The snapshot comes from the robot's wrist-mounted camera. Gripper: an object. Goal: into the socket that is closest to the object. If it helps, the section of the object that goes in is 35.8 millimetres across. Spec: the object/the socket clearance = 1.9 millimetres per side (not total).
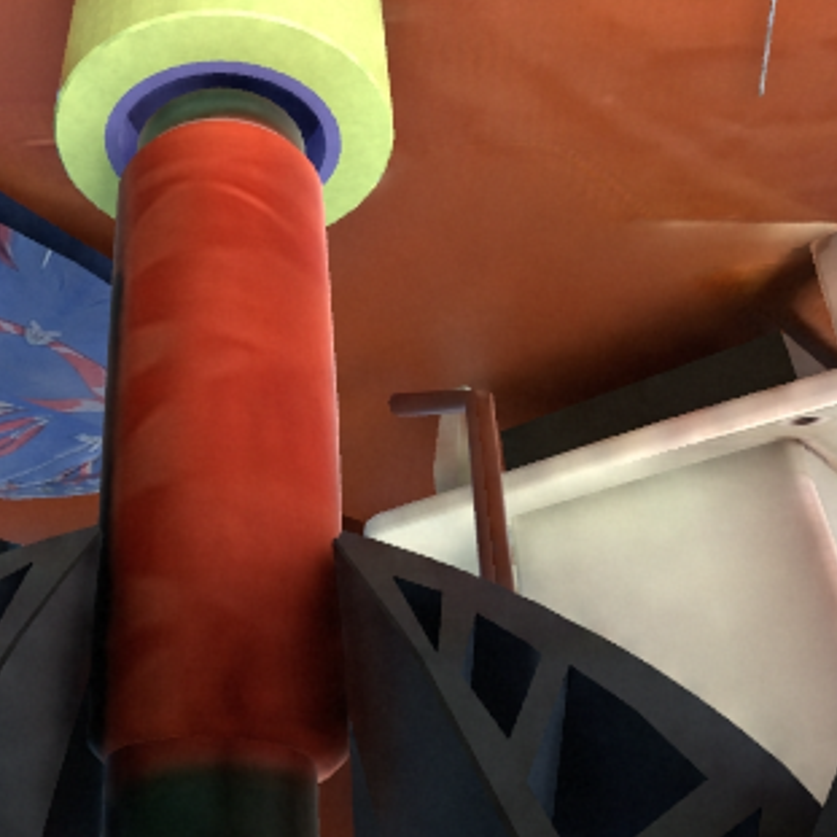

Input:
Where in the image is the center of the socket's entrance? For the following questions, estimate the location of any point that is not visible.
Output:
(222, 150)
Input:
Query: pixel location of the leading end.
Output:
(220, 157)
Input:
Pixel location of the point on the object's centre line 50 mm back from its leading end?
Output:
(215, 372)
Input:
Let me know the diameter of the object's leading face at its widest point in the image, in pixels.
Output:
168 px
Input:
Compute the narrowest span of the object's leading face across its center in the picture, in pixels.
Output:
130 px
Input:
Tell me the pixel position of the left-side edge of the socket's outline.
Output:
(119, 145)
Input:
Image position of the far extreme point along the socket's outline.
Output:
(219, 215)
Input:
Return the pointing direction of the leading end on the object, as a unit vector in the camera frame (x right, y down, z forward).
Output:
[0.02, -0.76, 0.65]
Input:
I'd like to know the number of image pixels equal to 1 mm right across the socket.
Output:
5.2
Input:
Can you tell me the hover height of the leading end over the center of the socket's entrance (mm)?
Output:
4.0 mm
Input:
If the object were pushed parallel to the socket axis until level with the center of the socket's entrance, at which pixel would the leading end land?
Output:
(221, 141)
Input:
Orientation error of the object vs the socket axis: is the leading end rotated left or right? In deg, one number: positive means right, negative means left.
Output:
-1
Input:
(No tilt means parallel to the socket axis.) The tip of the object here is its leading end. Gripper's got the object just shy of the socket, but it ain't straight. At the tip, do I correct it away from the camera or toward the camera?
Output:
Toward
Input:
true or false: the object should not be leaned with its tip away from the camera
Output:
true
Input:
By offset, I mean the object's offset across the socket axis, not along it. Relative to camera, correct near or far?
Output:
Far
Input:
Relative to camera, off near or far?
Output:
Near
